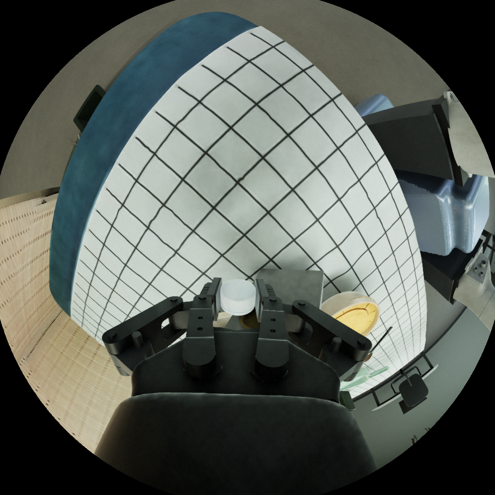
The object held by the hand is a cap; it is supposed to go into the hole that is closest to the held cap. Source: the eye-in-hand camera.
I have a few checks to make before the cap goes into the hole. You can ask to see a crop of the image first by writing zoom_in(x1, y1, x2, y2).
zoom_in(190, 250, 300, 360)
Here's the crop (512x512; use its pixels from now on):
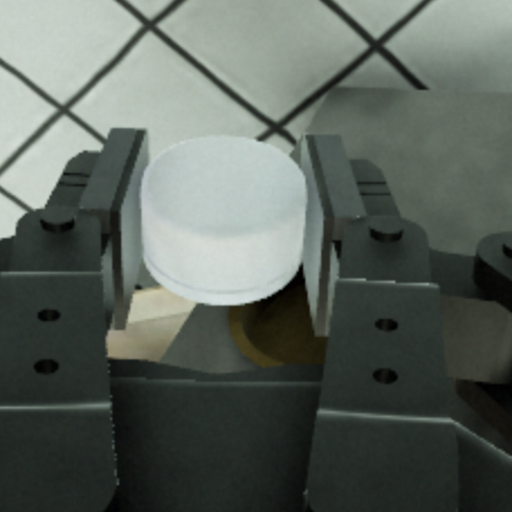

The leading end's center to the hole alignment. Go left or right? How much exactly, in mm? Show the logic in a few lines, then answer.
Leading end at (222, 248), hole at (321, 301)
Gap along the axis ≈ 15.0 mm
Pushed straight in, it lands at (240, 299)
Its miss has a component of 77.8 px left
Scale that way ≈ 5.02 px/mm
Offset = 77.8 / 5.02 = 15.5 mm
Final answer: 15.5 mm right

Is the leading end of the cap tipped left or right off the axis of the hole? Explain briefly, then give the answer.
Leading end at (222, 248)
10 mm back along its center line: (223, 208)
If it were straight, that would be at (209, 209)
The difference has a component of 13.6 px right
At about 5.41 px/mm, that's 13.6 / 5.41 = 2.5 mm
Its tail end leans asin(2.5 / 10) = 14° that way, so its leading end points left
Final answer: Left

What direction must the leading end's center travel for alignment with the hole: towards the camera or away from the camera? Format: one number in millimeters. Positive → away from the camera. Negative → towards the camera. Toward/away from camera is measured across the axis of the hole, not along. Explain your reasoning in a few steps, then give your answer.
Leading end at (222, 248), hole at (321, 301)
Gap along the axis ≈ 15.0 mm
Pushed straight in, it lands at (240, 299)
Its miss has a component of 24.0 px away from the camera
Scale that way ≈ 3.52 px/mm
Offset = 24.0 / 3.52 = 6.8 mm
Final answer: -6.8
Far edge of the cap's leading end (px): (211, 198)
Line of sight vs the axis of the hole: 44°
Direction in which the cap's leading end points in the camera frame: [-0.05, 0.91, 0.42]
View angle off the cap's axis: 47°
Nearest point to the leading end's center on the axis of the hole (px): (308, 248)
